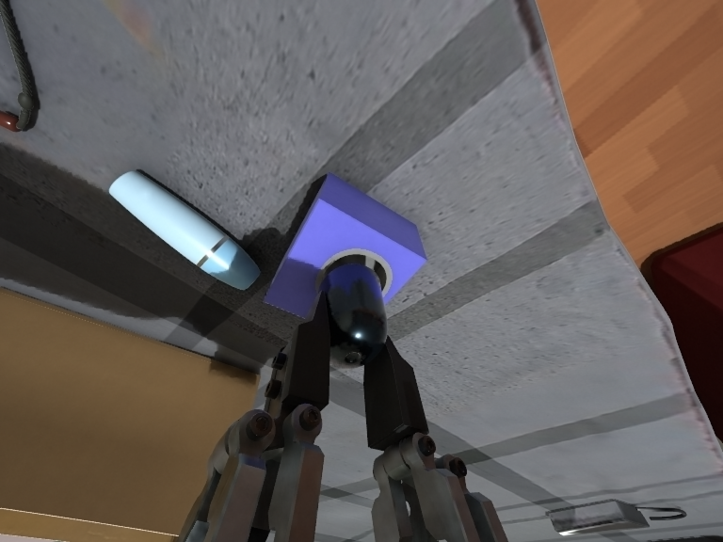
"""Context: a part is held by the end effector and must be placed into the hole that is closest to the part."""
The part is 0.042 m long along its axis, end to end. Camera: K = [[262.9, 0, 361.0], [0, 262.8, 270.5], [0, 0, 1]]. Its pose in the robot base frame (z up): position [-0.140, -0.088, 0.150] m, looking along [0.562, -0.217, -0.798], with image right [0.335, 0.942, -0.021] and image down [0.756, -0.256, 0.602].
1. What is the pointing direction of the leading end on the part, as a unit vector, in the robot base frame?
[-0.05, -0.09, -0.99]
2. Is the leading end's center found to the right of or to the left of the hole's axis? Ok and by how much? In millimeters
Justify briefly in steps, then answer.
Leading end at (348, 290), hole at (353, 283)
Gap along the axis ≈ 7.8 mm
Pushed straight in, it lands at (349, 281)
Its miss has a component of 3.9 px to the left
Scale that way ≈ 1.77 px/mm
Offset = 3.9 / 1.77 = 2.2 mm
Answer: Left, 2.2 mm
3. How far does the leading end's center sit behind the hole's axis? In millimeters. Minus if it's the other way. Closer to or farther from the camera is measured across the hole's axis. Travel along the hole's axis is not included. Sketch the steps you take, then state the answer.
Leading end at (348, 290), hole at (353, 283)
Gap along the axis ≈ 7.8 mm
Pushed straight in, it lands at (349, 281)
Its miss has a component of 1.8 px toward the viewer
Scale that way ≈ 1.36 px/mm
Offset = 1.8 / 1.36 = 1.3 mm
Answer: -1.3
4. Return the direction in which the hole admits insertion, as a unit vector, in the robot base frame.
[0.00, 0.00, -1.00]
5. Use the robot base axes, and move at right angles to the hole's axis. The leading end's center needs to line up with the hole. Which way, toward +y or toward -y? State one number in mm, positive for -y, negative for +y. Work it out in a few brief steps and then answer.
Move to the right ≈ 2.2 mm, along [0.41, 0.91, 0.00]
Move away from the viewer ≈ 1.3 mm, along [0.91, -0.41, 0.00]
y: 2.2 × 0.91 + 1.3 × -0.41 = 1.5 mm
Answer: -1.5
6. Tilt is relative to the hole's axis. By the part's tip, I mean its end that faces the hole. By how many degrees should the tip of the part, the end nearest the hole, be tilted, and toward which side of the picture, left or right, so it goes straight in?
6° to the right
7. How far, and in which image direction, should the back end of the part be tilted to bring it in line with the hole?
6° to the left
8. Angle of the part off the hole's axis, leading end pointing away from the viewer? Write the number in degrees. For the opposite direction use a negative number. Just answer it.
-1
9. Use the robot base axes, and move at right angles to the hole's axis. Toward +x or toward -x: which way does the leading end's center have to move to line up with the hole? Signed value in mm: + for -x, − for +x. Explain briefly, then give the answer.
Move to the right ≈ 2.2 mm, along [0.41, 0.91, 0.00]
Move away from the viewer ≈ 1.3 mm, along [0.91, -0.41, 0.00]
x: 2.2 × 0.41 + 1.3 × 0.91 = 2.1 mm
Answer: -2.1
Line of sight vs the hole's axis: 40°
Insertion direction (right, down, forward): [0.02, -0.60, 0.80]
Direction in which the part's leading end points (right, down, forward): [-0.08, -0.61, 0.79]
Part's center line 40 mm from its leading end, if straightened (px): (343, 353)
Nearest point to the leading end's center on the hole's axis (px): (352, 292)
